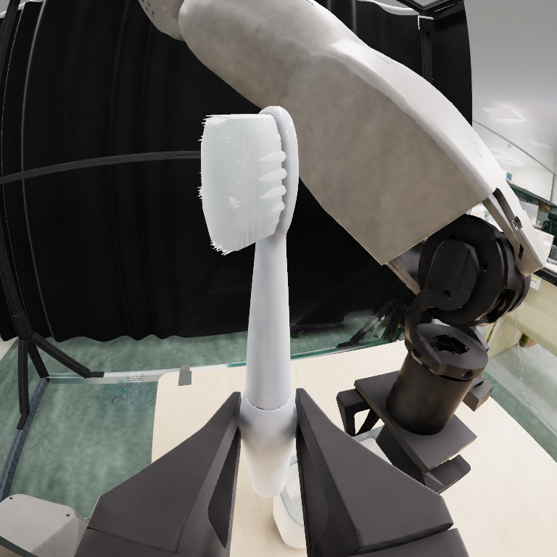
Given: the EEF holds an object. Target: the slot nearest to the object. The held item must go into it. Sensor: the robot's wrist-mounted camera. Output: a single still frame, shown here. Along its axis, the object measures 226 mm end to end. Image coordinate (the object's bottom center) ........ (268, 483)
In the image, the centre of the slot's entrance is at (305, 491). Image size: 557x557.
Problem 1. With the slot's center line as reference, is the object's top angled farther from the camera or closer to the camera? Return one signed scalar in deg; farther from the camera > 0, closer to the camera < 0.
-12

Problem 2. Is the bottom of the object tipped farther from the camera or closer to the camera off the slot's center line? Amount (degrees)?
12° farther

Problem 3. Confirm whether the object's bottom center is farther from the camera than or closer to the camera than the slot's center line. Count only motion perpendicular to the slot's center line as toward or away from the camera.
closer

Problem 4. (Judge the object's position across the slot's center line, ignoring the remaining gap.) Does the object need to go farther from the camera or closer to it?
Farther from the camera, by 9.0 mm.
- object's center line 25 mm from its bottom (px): (268, 476)
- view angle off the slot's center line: 24°
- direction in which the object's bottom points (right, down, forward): [-0.03, 0.82, 0.57]
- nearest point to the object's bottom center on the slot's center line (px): (308, 480)
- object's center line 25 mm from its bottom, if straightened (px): (269, 470)
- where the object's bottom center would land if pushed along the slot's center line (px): (267, 494)
